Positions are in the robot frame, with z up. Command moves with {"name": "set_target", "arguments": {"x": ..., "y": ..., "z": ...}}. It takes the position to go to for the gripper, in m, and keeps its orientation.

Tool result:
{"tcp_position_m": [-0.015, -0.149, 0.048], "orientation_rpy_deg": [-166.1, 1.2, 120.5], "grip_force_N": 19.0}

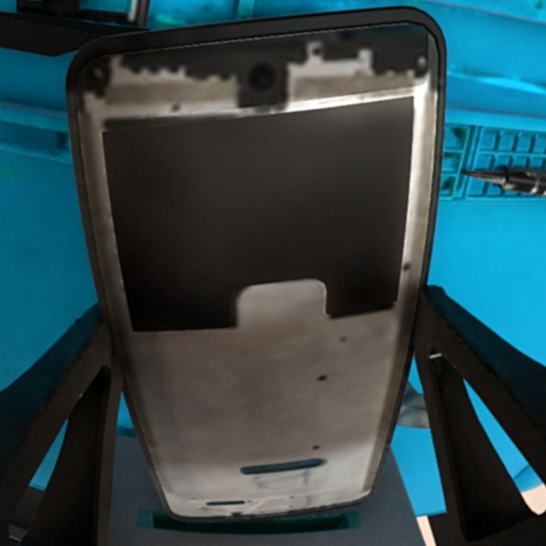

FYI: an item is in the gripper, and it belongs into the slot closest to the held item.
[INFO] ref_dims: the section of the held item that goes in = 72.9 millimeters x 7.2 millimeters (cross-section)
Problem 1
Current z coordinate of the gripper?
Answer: 0.048

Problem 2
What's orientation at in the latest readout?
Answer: [-166.1, 1.2, 120.5]

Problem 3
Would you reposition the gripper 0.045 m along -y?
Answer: {"name": "set_target", "arguments": {"x": -0.015, "y": -0.194, "z": 0.048}}
